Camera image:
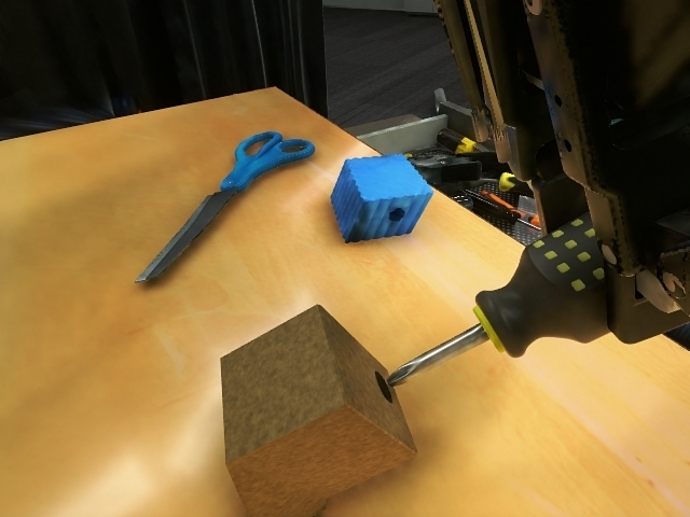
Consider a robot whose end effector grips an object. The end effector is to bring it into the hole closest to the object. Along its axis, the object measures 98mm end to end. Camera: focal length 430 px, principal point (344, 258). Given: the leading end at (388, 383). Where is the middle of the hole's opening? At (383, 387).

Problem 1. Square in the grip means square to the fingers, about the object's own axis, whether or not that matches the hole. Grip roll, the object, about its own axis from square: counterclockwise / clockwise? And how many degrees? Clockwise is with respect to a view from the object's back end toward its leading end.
Hard to tell from this view: somewhere between 2 deg counterclockwise and 31 deg counterclockwise. I'd look again from closer, or from another side.
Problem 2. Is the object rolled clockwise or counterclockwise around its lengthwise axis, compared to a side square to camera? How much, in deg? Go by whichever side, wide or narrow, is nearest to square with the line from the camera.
Hard to tell from this view: probably between 27 deg clockwise and 2 deg counterclockwise. I'd look again from closer, or from another side.
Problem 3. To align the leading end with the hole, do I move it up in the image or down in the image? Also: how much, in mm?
0 mm
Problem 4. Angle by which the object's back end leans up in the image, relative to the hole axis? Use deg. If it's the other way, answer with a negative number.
1
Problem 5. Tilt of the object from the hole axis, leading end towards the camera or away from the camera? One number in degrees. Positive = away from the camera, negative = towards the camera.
0
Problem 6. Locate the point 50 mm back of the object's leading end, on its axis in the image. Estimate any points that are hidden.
(522, 312)
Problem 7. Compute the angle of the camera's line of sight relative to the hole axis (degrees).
77 deg
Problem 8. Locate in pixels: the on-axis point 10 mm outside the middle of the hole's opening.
(409, 374)
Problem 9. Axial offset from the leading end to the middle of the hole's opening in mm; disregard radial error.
2 mm
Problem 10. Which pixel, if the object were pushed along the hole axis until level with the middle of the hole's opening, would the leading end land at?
(382, 386)
